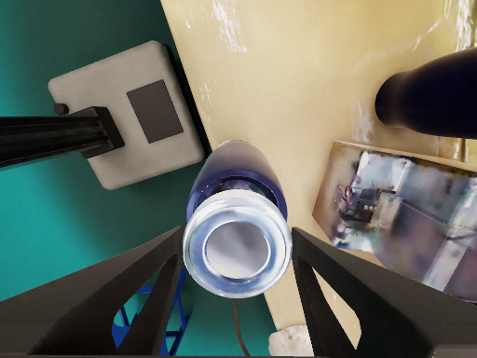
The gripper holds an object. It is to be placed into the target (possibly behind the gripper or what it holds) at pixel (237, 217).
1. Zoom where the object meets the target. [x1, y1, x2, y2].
[140, 100, 340, 300]
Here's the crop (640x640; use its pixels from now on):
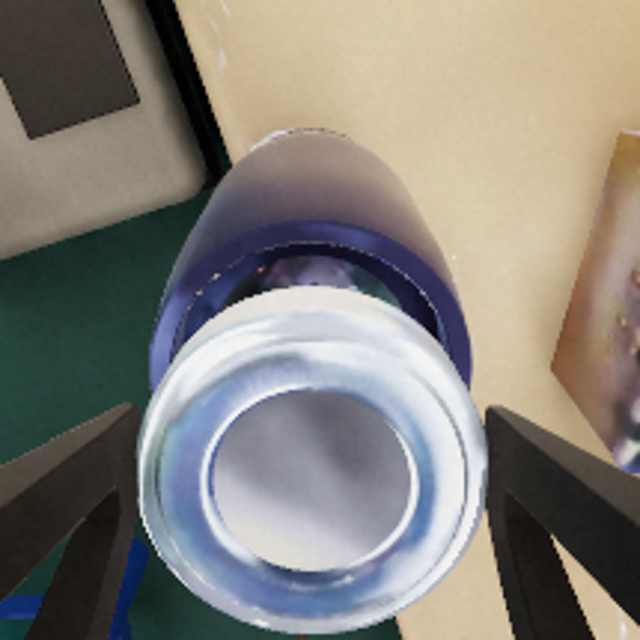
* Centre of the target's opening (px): [311, 377]
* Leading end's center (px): [312, 441]
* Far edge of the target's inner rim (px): [311, 496]
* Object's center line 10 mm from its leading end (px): [311, 469]
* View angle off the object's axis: 27.3°
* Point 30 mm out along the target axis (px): [311, 458]
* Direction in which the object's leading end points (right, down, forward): [0.00, -0.20, 0.98]
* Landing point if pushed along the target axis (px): [312, 379]
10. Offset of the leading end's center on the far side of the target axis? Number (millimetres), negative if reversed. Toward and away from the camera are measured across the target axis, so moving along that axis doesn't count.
0.6
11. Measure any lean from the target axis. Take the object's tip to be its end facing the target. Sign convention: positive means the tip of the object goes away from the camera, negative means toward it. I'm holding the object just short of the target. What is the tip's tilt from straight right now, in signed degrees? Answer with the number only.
6.1
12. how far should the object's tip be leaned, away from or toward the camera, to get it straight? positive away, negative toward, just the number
-6.1°
